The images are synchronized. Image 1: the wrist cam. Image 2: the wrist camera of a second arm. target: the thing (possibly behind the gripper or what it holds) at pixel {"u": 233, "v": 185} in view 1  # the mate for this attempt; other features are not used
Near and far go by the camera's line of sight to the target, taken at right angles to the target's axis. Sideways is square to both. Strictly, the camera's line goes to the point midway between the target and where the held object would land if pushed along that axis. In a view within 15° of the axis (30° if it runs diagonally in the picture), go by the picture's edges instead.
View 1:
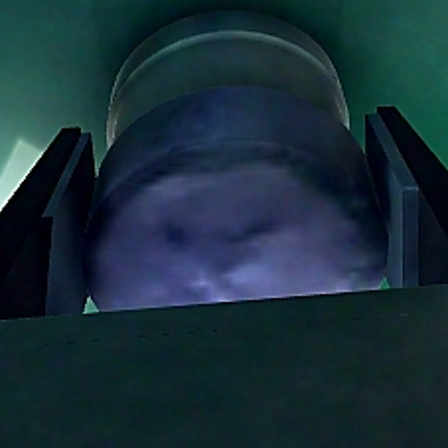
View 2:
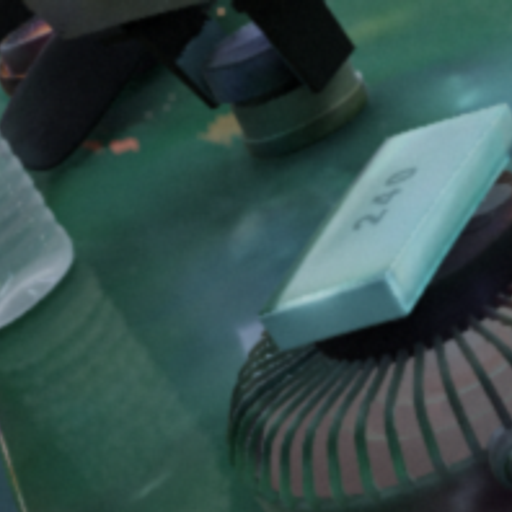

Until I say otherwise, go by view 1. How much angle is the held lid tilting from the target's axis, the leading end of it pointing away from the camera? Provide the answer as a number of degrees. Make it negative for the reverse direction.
1
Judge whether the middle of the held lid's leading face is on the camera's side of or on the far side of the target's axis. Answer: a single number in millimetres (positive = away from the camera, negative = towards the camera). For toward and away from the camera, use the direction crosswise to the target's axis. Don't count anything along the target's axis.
-2.6
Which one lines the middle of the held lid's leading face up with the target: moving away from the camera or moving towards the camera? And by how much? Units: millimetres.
2.6 mm away
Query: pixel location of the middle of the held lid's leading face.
(235, 201)
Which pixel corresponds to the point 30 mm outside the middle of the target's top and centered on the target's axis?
(241, 286)
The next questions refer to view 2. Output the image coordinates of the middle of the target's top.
(287, 76)
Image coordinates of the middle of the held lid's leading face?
(277, 66)
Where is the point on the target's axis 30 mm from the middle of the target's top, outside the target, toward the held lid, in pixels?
(264, 28)
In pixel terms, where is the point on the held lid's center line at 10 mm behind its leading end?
(269, 50)
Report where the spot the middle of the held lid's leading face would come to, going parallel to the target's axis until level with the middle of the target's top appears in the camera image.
(283, 79)
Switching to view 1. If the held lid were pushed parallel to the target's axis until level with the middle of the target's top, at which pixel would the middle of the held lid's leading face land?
(233, 176)
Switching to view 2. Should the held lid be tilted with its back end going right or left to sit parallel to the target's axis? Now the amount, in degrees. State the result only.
0 degrees
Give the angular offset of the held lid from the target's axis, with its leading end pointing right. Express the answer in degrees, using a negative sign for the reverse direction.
0
